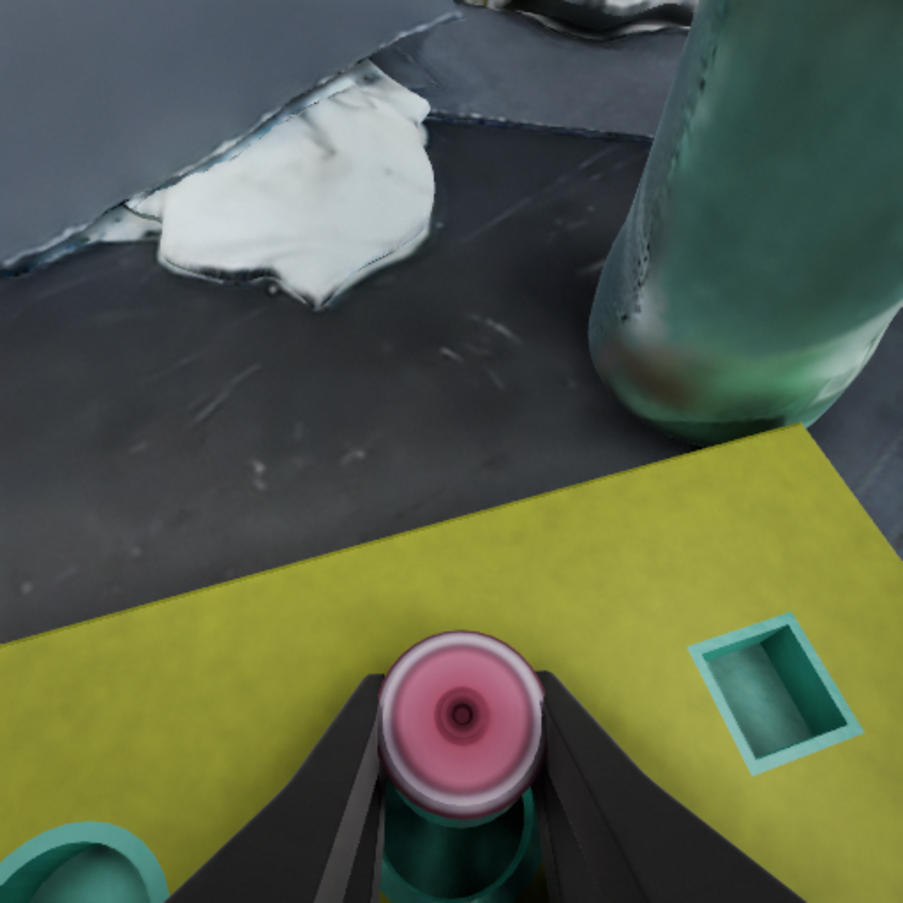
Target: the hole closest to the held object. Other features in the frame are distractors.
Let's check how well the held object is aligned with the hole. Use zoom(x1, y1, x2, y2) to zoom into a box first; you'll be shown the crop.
zoom(110, 393, 620, 903)
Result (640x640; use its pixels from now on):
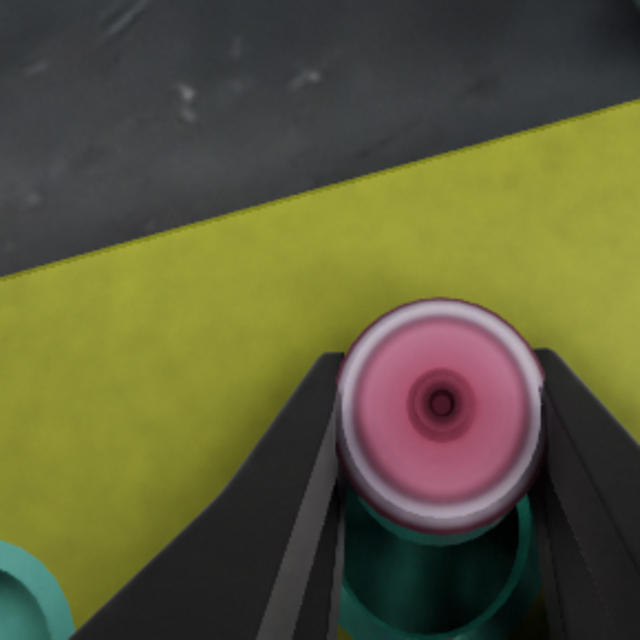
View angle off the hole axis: 4°
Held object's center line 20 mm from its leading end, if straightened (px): (444,408)
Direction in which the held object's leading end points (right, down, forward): [-0.01, 0.55, 0.84]
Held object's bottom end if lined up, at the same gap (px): (429,515)
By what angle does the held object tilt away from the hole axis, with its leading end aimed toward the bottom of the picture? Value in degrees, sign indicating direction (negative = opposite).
1
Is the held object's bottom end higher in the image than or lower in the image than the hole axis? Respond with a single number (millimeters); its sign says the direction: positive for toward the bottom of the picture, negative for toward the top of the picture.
-9.4
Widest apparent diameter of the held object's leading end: 207 px
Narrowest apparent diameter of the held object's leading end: 190 px
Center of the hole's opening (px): (429,516)
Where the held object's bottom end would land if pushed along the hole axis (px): (437,438)
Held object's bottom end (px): (438,435)
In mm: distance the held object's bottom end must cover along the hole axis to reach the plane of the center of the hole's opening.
Unclear from nearly end-on: about 0 to 12 mm. A look from the side would settle it.
